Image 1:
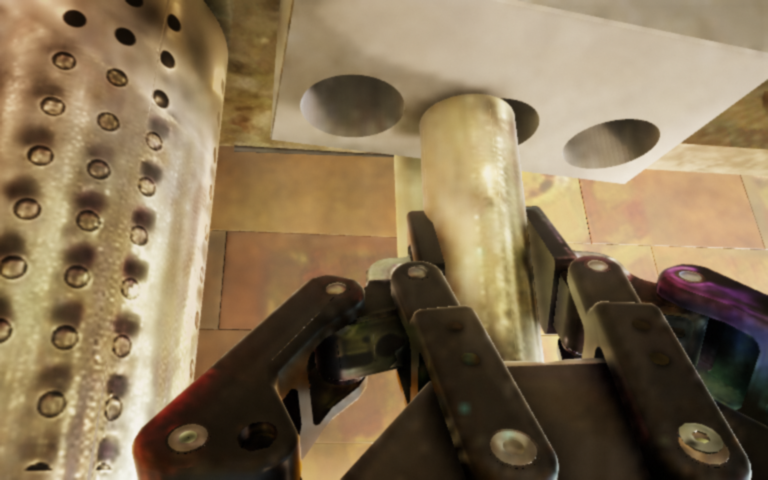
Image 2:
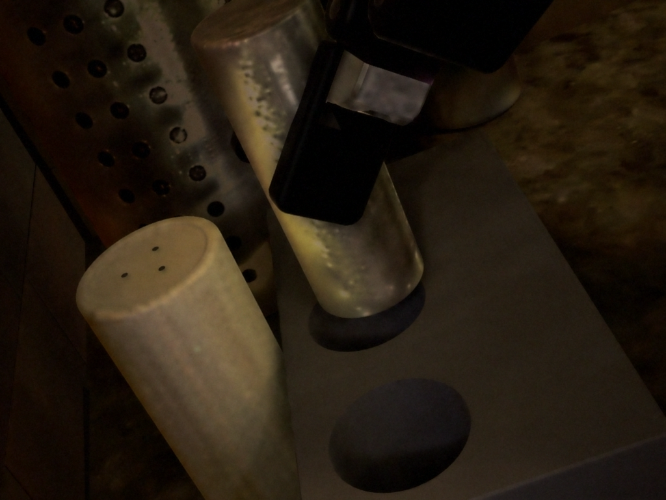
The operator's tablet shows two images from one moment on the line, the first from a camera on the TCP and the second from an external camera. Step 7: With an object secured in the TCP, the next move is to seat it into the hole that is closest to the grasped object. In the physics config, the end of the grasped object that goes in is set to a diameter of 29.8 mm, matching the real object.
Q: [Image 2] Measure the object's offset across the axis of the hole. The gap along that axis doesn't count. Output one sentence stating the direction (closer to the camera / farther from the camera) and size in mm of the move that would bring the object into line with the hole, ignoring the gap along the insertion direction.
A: Move it 9.3 mm closer to the camera.
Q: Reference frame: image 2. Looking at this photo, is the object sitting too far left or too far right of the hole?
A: It's sitting too far right.
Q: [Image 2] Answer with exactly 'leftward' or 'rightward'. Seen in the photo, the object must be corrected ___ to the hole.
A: leftward
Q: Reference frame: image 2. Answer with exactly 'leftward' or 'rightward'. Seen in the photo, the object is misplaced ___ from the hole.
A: rightward
